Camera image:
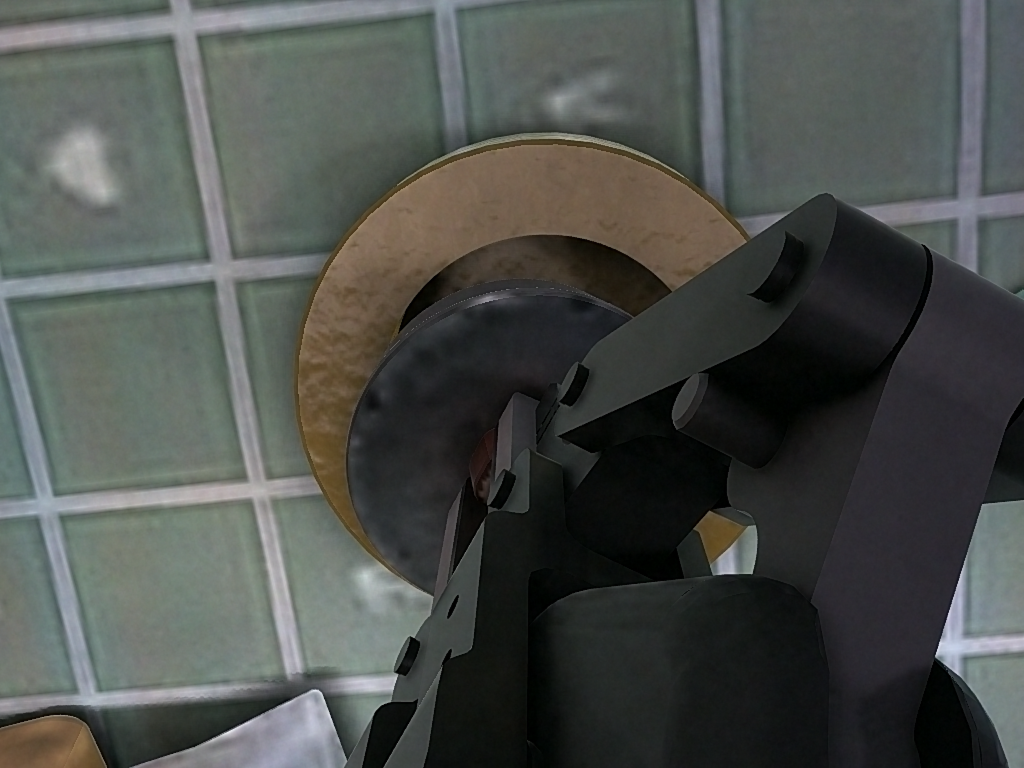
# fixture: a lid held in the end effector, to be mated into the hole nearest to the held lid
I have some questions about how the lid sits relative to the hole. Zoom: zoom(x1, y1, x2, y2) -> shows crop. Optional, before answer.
zoom(220, 50, 850, 680)
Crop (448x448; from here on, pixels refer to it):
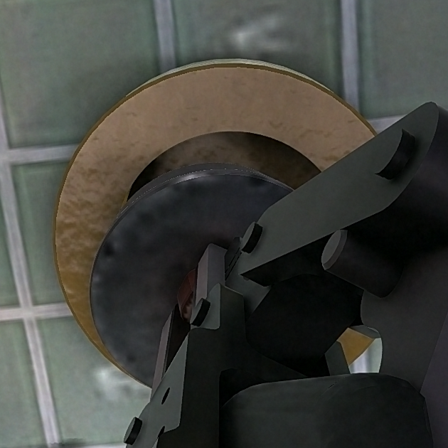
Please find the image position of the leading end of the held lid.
(209, 263)
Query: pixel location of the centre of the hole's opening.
(231, 247)
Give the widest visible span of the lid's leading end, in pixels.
213 px
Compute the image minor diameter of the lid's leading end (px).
190 px
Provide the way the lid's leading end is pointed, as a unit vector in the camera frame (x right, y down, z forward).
[-0.13, -0.40, 0.91]
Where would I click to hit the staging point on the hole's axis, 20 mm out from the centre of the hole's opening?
(231, 272)
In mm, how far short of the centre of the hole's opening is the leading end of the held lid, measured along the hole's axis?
7 mm
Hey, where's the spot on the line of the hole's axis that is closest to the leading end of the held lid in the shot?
(231, 255)
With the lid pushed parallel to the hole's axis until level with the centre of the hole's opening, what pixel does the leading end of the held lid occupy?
(210, 256)
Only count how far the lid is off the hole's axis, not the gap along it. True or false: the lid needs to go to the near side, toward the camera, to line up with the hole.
True
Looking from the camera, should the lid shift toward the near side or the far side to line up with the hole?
Near side
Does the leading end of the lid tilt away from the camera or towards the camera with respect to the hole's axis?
Towards
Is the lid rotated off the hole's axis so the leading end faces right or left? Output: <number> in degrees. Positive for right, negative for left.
-9
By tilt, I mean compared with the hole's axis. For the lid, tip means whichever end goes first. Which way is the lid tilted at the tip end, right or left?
Left
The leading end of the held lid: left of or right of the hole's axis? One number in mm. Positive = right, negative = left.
-5
